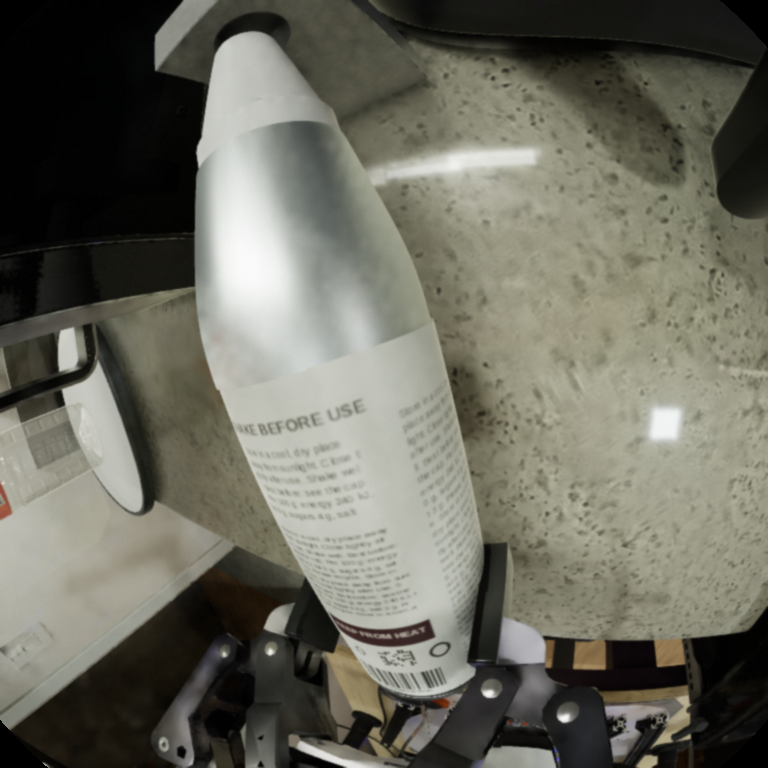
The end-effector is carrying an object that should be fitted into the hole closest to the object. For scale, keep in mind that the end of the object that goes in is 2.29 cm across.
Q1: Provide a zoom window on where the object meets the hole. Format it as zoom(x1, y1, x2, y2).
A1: zoom(40, 0, 380, 340)
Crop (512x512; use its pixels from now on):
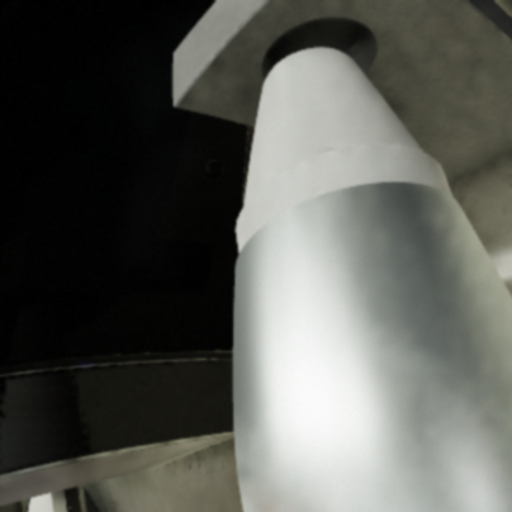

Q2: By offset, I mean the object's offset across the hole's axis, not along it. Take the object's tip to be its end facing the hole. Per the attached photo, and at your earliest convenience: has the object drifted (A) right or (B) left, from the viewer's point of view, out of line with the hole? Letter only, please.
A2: B

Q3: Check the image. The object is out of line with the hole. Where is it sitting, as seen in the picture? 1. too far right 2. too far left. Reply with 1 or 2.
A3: 2

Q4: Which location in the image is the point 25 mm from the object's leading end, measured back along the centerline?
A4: x=328, y=159

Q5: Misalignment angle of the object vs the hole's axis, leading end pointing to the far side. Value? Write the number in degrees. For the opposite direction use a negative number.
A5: -3.1

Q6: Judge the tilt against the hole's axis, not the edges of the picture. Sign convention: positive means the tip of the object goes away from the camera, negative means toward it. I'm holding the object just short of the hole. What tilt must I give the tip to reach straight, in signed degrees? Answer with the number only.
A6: 3.1

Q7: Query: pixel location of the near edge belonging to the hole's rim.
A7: x=311, y=20

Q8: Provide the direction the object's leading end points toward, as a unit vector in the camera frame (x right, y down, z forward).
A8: [-0.27, -0.93, -0.23]

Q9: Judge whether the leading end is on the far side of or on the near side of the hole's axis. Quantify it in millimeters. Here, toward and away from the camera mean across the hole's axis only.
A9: 2.9 mm to the near side

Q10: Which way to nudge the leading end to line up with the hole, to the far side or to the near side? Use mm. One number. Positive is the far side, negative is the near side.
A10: 2.9

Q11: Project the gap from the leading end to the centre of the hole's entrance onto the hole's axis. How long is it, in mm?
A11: 6.6 mm

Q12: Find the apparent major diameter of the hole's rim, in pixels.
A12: 119

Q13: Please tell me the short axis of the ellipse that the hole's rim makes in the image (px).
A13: 75

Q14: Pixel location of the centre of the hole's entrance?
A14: x=319, y=59

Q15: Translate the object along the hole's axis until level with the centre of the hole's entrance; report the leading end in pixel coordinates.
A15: x=304, y=54

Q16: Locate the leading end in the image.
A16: x=308, y=72
